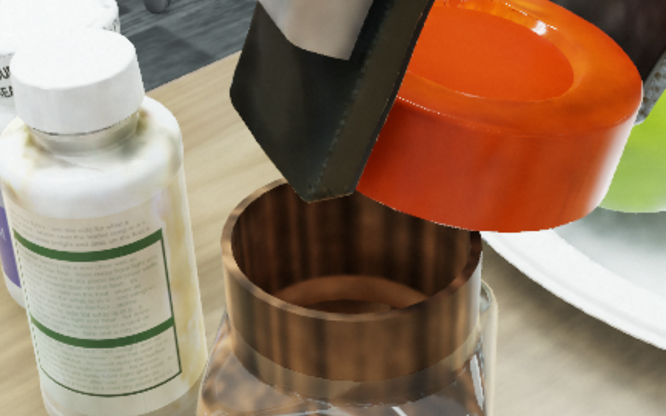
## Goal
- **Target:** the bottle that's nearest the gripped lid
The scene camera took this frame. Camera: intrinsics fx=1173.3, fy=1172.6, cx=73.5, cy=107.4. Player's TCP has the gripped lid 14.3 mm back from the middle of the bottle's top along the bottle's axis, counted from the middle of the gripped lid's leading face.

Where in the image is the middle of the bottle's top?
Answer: [347, 237]
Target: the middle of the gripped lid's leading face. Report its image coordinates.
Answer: [445, 134]
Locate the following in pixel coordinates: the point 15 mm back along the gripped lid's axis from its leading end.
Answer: [474, 43]
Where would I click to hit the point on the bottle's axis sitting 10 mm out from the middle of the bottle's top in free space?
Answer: [345, 181]
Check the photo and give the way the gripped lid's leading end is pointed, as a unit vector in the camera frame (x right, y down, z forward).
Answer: [-0.09, 0.83, 0.55]
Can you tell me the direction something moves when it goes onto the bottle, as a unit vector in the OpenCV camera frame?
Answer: [0.14, 0.85, 0.50]
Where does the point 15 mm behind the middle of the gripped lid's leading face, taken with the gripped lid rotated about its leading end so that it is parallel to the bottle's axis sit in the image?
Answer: [446, 41]
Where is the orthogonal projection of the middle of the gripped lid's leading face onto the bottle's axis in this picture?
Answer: [344, 156]
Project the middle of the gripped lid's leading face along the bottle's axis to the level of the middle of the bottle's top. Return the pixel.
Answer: [443, 215]
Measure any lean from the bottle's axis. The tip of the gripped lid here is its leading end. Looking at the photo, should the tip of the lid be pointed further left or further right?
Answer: It should be pointed further right.
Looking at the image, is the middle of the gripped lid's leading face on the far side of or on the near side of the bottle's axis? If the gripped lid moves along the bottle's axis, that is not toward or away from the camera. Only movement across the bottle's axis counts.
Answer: Far side
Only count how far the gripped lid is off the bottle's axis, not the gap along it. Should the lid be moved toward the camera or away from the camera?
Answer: toward the camera
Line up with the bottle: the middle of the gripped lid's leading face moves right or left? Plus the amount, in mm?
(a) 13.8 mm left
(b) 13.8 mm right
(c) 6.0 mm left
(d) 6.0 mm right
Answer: a
